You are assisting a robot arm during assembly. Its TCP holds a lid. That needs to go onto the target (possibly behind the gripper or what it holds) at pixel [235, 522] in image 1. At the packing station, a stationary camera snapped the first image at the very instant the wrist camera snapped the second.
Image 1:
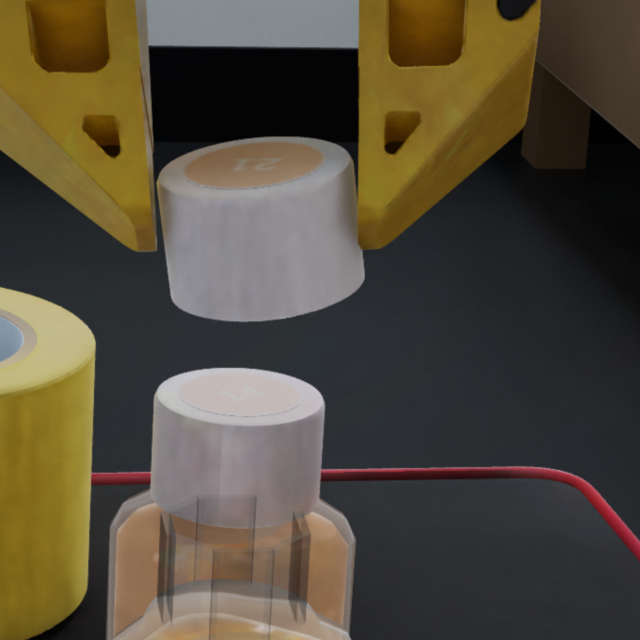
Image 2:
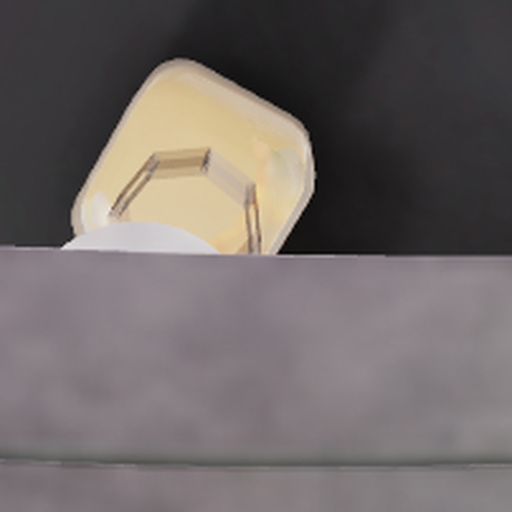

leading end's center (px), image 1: x=268, y=286
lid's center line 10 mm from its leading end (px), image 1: x=260, y=222
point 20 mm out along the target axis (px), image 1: x=242, y=397
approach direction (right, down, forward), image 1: [-0.06, 0.94, 0.34]
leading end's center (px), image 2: x=137, y=335
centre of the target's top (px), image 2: x=183, y=239
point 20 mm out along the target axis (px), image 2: x=172, y=278
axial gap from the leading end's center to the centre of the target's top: 36.4 mm
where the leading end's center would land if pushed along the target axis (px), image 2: x=162, y=255
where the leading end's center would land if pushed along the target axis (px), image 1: x=255, y=516
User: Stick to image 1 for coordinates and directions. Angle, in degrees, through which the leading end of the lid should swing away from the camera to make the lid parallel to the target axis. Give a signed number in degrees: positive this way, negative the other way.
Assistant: -3
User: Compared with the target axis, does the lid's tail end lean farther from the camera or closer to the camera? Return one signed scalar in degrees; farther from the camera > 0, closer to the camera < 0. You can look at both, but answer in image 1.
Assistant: -3
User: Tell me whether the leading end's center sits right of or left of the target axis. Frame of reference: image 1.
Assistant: right
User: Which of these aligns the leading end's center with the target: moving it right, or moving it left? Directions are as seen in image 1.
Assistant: left
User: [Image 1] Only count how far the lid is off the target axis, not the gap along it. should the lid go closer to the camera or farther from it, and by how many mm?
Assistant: closer to the camera, 2.5 mm
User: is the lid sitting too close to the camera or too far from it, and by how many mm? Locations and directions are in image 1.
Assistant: too far from the camera, 2.5 mm
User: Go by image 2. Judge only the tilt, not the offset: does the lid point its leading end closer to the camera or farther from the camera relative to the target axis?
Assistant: farther
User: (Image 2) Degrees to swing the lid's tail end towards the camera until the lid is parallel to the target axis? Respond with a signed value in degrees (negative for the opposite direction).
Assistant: -5
